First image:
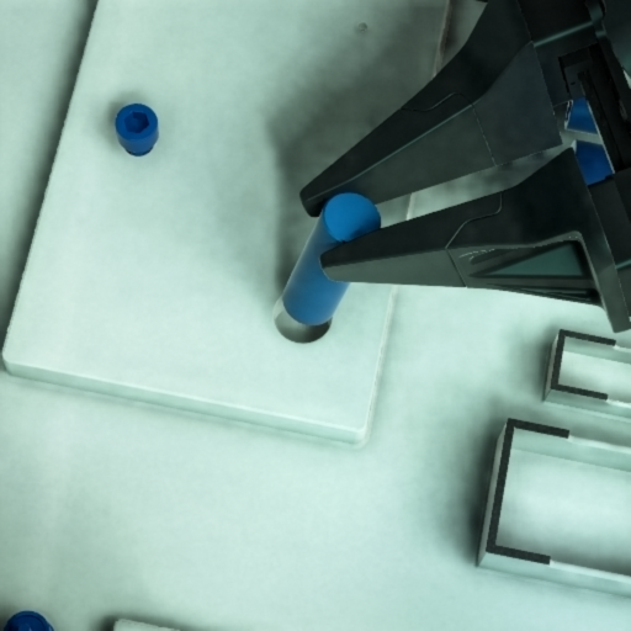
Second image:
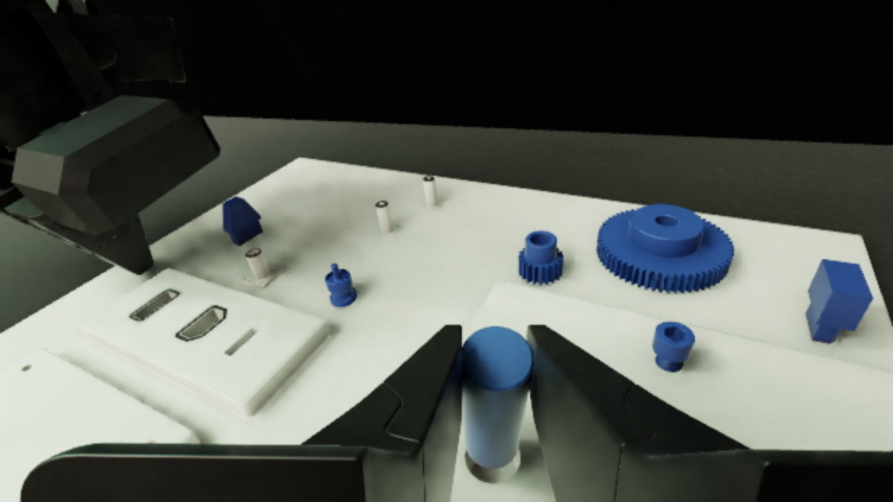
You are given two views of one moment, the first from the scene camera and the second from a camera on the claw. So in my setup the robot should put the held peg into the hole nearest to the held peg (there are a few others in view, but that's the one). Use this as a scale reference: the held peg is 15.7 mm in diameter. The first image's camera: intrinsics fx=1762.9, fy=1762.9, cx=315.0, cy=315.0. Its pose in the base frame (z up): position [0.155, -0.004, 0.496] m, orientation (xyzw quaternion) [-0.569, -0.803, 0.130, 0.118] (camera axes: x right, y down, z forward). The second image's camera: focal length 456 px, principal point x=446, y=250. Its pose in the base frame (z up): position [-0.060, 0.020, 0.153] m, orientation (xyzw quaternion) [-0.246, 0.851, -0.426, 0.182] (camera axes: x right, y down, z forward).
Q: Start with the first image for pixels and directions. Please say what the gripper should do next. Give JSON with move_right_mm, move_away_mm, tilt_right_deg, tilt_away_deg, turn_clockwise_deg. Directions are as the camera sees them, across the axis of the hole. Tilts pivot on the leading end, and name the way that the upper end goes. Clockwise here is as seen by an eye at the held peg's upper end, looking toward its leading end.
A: {"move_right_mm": -1.4, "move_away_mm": -0.6, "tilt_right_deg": -10, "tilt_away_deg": -7, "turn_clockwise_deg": 0}
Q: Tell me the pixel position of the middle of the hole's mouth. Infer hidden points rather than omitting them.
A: x=302, y=315
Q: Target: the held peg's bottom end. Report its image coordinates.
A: x=309, y=301
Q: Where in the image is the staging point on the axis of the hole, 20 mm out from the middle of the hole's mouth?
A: x=305, y=290
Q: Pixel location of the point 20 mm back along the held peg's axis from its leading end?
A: x=325, y=268
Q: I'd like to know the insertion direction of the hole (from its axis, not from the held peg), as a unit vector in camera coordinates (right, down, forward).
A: [-0.04, 0.34, 0.94]
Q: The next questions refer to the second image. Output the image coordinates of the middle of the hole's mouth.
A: x=492, y=455
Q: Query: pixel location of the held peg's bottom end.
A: x=491, y=441
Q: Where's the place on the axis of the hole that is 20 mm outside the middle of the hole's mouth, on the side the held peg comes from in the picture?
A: x=489, y=416
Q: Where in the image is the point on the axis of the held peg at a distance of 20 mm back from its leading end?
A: x=493, y=412
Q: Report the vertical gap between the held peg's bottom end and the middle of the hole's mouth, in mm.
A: 10
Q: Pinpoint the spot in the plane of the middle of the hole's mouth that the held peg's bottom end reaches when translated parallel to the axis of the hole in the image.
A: x=492, y=460
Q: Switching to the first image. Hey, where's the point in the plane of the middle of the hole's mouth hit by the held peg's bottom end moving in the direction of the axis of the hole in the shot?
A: x=307, y=313
